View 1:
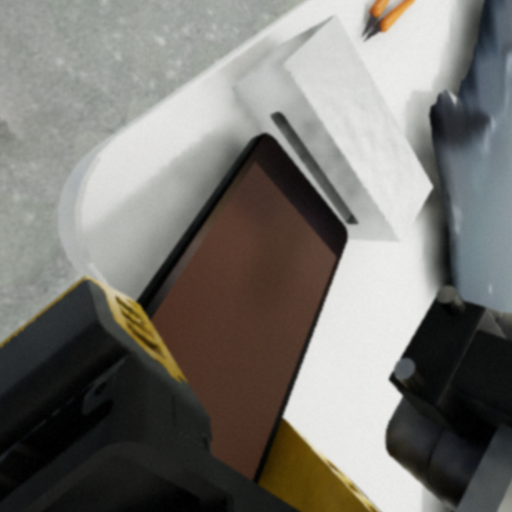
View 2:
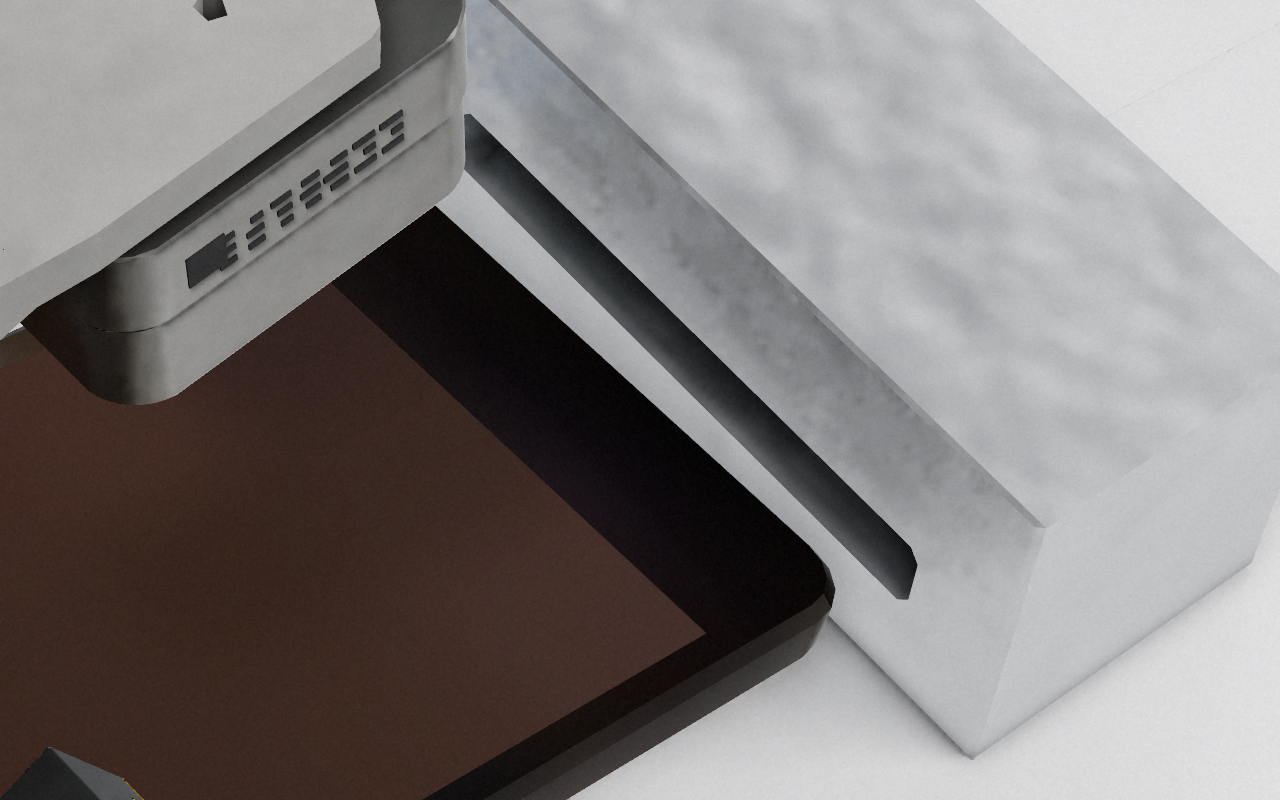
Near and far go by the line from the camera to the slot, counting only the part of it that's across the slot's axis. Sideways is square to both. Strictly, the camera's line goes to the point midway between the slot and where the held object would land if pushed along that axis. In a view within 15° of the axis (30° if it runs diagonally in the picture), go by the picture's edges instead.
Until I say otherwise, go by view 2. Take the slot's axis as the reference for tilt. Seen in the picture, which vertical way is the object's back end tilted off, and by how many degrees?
Up, 3.3°

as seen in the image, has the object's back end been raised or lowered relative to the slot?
it's been raised.

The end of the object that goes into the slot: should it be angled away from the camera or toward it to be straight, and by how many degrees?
Toward the camera, 13.0°

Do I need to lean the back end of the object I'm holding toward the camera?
No.

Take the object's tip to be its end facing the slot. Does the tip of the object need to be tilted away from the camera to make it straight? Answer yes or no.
no
